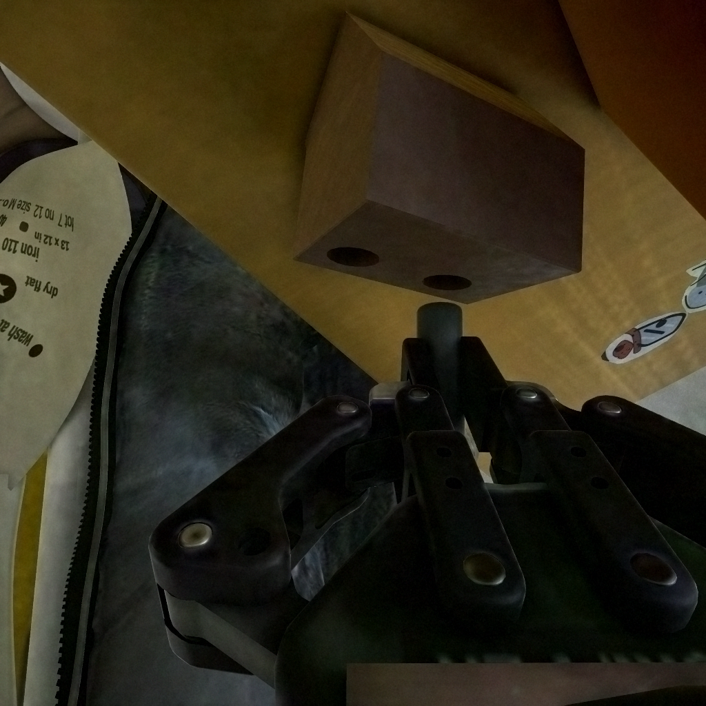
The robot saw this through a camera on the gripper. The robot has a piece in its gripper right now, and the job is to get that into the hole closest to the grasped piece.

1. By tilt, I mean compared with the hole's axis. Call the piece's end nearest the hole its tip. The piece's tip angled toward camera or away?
away

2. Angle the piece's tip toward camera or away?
toward

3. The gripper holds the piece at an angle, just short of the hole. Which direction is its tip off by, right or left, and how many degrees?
Left, 5 degrees

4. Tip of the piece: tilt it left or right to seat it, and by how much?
Right by 5°

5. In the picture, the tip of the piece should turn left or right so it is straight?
right

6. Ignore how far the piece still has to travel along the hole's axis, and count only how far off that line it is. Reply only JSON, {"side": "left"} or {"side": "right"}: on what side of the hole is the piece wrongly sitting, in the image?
{"side": "left"}

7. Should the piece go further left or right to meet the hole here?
right
